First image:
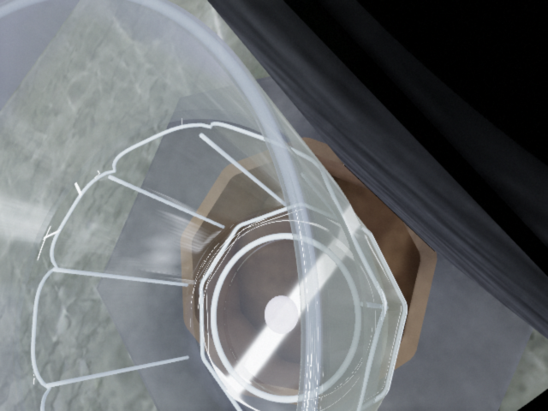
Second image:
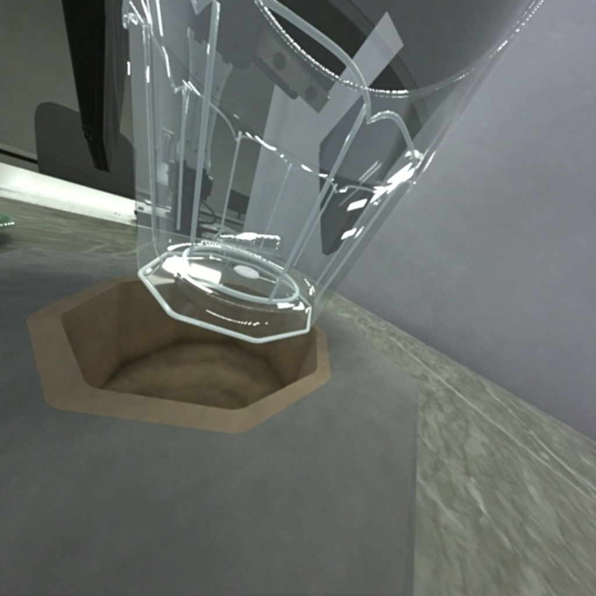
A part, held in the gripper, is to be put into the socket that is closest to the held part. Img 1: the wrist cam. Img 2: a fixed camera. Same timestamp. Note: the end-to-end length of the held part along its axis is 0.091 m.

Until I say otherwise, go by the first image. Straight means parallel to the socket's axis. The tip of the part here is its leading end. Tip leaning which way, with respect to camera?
Toward the camera.
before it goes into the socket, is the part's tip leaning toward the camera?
yes
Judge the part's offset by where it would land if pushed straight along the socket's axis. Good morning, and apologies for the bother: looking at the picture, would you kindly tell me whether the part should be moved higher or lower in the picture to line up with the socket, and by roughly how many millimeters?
Higher, by 13.0 mm
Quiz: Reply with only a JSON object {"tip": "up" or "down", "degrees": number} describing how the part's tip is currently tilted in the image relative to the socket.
{"tip": "down", "degrees": 4}
